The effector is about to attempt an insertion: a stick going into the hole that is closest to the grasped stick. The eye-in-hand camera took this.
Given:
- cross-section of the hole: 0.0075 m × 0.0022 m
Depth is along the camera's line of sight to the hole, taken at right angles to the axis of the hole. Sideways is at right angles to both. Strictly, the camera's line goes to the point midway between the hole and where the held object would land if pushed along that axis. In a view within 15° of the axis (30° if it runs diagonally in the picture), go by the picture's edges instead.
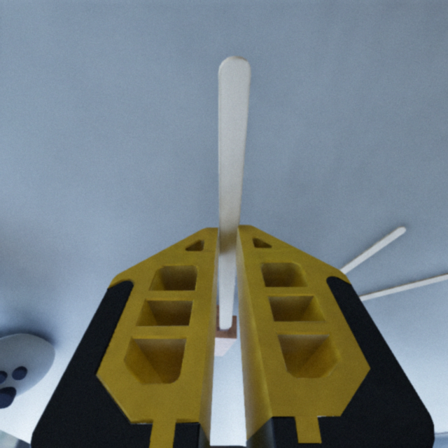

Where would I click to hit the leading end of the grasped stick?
(225, 327)

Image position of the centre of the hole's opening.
(223, 329)

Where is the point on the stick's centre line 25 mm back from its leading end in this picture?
(226, 308)

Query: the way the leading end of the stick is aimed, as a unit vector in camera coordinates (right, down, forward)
[-0.01, 0.63, 0.78]

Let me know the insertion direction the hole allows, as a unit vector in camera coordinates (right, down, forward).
[-0.15, 0.53, 0.84]

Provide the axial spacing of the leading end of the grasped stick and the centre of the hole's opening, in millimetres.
4.2

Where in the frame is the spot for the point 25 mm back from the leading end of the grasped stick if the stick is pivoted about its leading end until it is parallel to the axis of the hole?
(233, 314)

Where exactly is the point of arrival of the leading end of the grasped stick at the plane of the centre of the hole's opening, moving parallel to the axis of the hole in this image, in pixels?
(224, 329)

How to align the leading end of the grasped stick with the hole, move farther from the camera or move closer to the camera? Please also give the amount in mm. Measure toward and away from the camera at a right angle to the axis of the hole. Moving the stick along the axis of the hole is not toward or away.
0.1 mm farther

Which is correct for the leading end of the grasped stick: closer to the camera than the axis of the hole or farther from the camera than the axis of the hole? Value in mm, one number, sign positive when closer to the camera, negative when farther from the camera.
0.1

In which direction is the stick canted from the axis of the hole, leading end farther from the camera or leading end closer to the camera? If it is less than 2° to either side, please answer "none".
none

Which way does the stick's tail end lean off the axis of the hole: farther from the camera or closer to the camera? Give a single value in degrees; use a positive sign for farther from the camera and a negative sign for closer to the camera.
1

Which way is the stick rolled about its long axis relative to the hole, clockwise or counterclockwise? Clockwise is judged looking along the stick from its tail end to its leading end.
Counterclockwise

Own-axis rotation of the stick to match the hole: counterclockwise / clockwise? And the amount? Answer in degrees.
9° clockwise

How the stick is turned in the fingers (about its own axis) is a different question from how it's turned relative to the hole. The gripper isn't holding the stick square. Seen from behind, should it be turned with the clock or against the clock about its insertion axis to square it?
It should be turned with the clock.

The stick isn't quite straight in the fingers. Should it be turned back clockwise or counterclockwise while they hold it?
It should be turned back clockwise, 9 degrees.

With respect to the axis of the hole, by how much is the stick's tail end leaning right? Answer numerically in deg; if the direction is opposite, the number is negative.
-10

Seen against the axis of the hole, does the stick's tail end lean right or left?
Left
